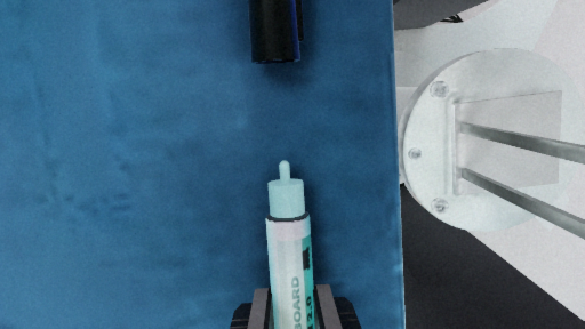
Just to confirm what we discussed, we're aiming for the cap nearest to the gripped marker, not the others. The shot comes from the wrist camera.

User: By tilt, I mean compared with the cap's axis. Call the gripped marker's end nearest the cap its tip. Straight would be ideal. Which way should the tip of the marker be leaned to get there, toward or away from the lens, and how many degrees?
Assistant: Toward the lens, 4°
